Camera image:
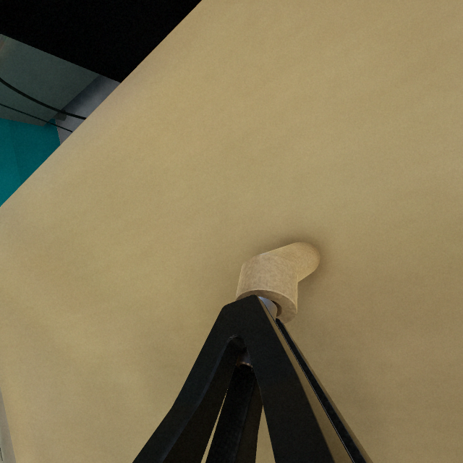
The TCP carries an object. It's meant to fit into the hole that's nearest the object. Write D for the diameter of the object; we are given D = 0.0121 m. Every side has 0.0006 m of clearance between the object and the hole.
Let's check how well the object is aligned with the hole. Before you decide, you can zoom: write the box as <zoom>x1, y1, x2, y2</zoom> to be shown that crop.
<zoom>190, 250, 330, 390</zoom>
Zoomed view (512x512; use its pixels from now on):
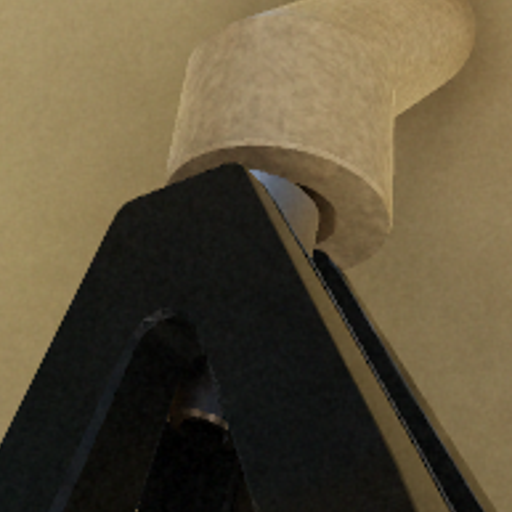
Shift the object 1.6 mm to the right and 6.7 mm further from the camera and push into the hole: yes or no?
No. Tilt the object's tail end 6° to the right and 3° nearer to the camera, pivoting on its leading end. Then make that move, and slide it straight in.
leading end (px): x=260, y=198
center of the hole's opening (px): x=274, y=215
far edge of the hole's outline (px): x=270, y=249
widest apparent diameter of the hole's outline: 127 px
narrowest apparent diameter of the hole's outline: 69 px
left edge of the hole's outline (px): x=211, y=205
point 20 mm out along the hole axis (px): x=253, y=401
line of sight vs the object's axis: 59°
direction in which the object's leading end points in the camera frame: [0.28, -0.68, 0.68]
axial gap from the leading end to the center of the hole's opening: 2.7 mm
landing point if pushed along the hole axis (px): x=263, y=176
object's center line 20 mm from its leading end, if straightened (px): x=236, y=394
